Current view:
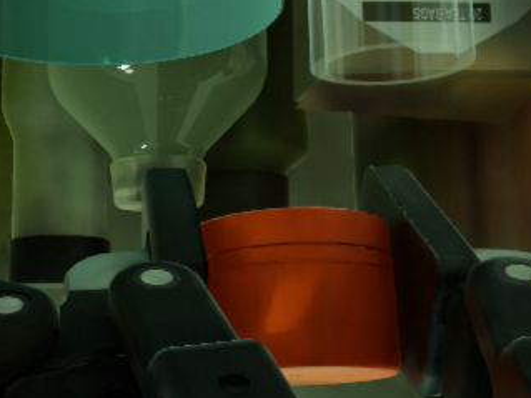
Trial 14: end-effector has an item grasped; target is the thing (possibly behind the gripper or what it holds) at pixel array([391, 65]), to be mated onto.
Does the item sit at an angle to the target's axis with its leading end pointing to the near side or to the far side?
far side
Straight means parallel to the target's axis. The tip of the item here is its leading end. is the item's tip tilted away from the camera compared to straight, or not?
yes
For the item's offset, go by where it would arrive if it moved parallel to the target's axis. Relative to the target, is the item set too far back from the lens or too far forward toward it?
Too far forward toward the lens, 8.4 mm.
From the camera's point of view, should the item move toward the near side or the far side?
Toward the far side.
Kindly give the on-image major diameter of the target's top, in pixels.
164 px
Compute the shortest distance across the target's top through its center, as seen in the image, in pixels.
41 px
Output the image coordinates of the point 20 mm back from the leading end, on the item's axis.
(293, 360)
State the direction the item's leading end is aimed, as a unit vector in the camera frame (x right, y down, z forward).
[-0.01, -0.96, 0.28]
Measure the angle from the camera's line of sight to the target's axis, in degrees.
75°
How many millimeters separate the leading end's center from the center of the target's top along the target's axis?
28.2 mm
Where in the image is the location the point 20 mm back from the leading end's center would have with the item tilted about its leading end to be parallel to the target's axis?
(288, 361)
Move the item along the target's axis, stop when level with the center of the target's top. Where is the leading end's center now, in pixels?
(279, 58)
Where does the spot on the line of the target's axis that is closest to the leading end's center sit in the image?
(399, 235)
